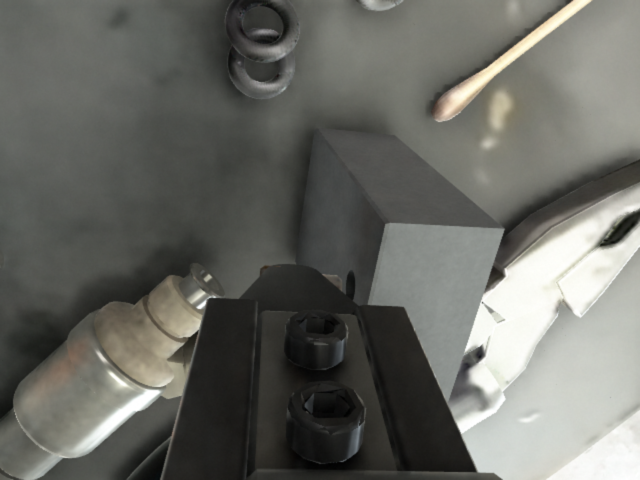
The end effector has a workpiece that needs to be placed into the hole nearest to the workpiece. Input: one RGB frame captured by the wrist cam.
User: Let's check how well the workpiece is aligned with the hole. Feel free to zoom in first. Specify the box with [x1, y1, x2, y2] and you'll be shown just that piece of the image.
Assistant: [310, 230, 410, 330]
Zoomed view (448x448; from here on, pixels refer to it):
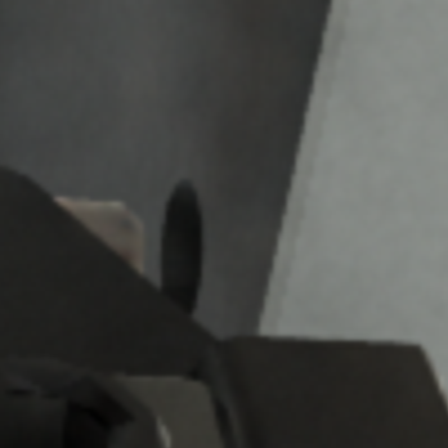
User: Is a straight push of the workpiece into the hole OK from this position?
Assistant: Not yet. Tilt the workpiece's back end 12° toward the viewer, pivoting on its leading end. Move the workpiece 4 mm away from the viewer. Then guide it straight in.
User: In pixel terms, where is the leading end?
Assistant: (141, 259)
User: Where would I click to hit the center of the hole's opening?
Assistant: (181, 254)
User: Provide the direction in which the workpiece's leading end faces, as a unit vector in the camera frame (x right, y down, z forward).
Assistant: [1.00, 0.04, 0.05]
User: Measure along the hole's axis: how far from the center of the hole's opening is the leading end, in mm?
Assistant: 3 mm
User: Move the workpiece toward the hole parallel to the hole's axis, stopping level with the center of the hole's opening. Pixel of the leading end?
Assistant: (215, 261)
